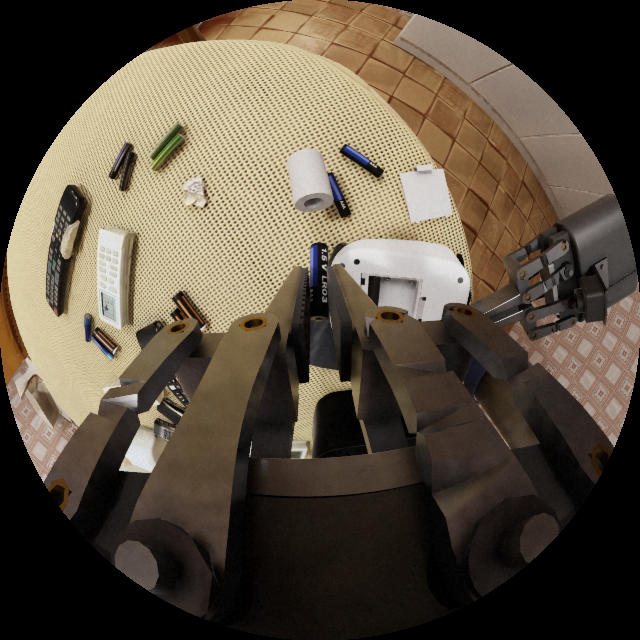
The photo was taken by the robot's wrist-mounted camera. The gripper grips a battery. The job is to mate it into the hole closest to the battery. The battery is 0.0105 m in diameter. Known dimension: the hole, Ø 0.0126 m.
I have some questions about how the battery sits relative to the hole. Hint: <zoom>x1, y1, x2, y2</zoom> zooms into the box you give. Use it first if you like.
<zoom>210, 160, 380, 330</zoom>
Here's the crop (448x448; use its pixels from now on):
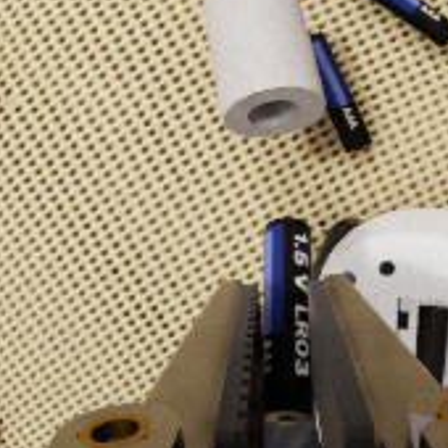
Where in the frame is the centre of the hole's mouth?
[274, 113]
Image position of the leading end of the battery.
[287, 227]
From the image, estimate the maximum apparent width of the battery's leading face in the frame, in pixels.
48 px
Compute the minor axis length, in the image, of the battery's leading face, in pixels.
25 px
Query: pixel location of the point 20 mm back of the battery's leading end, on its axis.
[287, 308]
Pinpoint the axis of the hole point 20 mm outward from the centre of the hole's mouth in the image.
[290, 188]
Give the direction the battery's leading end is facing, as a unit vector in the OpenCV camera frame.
[0.00, -0.97, 0.23]
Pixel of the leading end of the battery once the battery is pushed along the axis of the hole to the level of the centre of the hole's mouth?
[264, 114]
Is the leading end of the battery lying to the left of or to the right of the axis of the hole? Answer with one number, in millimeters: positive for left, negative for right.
2
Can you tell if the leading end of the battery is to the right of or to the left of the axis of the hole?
Left
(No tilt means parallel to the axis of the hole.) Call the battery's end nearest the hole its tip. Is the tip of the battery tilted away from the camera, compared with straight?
Yes
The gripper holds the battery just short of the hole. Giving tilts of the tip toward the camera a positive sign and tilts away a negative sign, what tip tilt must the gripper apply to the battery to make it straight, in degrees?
+15°
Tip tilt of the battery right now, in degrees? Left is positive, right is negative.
-9°
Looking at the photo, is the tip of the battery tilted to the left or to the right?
To the right.
